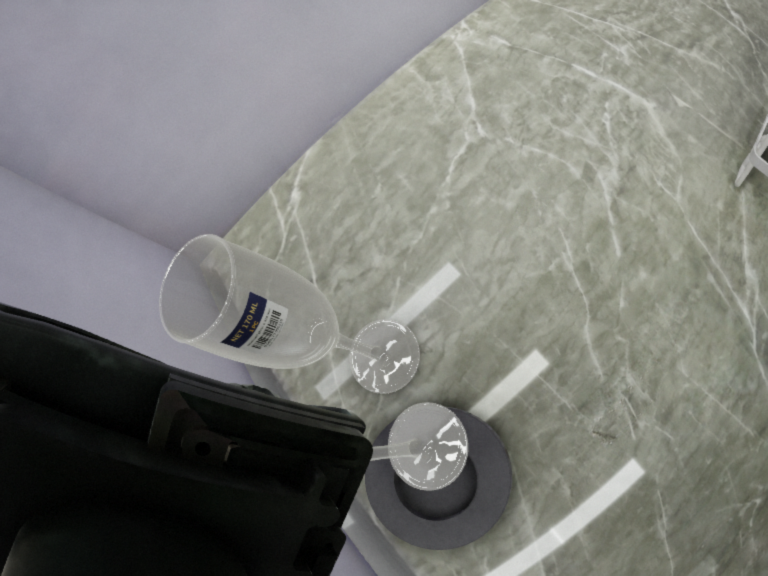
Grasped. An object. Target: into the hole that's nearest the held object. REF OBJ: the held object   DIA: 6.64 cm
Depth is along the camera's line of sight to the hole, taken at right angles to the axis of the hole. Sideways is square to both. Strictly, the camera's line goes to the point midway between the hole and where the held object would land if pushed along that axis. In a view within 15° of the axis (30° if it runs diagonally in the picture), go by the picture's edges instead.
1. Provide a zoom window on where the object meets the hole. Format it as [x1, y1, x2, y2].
[340, 280, 620, 560]
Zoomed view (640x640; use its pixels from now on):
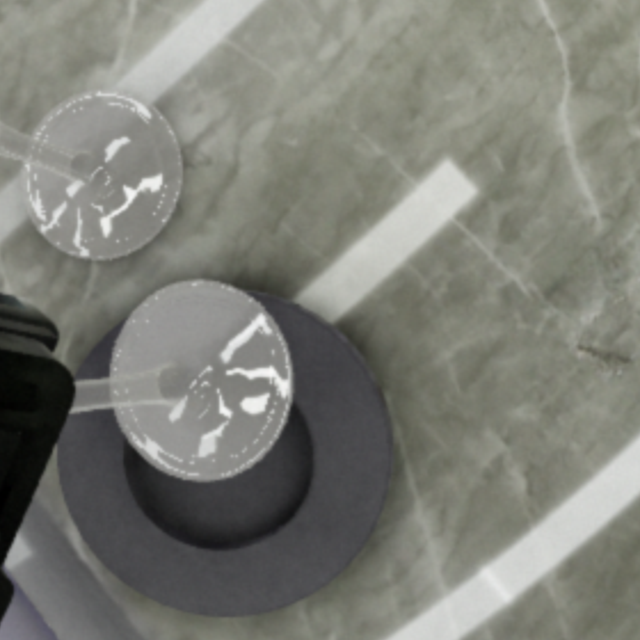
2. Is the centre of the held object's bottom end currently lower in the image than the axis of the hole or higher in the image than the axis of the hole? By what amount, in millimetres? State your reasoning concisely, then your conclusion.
Leading end at (199, 380), hole at (216, 458)
Gap along the axis ≈ 22.6 mm
Pushed straight in, it lands at (216, 374)
Its miss has a component of 73.9 px up in the image
Scale that way ≈ 2.81 px/mm
Offset = 73.9 / 2.81 = 26.3 mm
Final answer: Higher, 26.3 mm
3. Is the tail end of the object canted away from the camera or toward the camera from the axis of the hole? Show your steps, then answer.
Leading end at (199, 380)
50 mm back along its center line: (113, 391)
If it were straight, that would be at (150, 398)
The difference has a component of 31.0 px away from the camera
At about 3.43 px/mm, that's 31.0 / 3.43 = 9.0 mm
Its tail end leans asin(9.0 / 50) = 10° that way, so its leading end points toward the camera
Final answer: Away
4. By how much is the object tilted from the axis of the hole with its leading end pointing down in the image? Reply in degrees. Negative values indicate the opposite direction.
8
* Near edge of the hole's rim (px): (300, 412)
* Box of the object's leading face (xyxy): [113, 280, 294, 480]
